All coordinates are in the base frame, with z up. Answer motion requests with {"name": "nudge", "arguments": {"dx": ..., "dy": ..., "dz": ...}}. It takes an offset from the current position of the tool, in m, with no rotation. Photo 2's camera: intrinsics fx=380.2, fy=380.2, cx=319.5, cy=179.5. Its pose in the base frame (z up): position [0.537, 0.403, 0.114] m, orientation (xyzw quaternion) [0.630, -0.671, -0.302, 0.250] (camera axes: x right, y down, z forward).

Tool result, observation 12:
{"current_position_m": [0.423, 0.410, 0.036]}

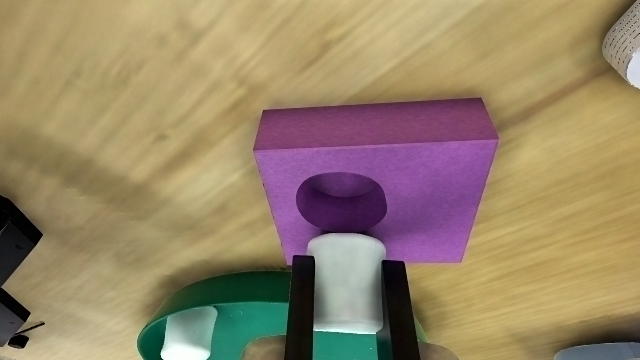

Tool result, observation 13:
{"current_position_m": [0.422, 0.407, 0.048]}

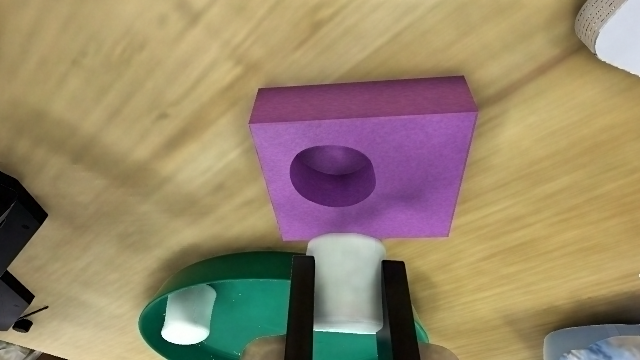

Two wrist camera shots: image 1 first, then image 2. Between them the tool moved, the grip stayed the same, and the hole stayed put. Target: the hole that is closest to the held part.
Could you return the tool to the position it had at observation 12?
{"name": "nudge", "arguments": {"dx": 0.001, "dy": 0.003, "dz": -0.012}}

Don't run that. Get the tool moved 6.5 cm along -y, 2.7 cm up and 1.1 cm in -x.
{"name": "nudge", "arguments": {"dx": -0.011, "dy": -0.065, "dz": 0.027}}
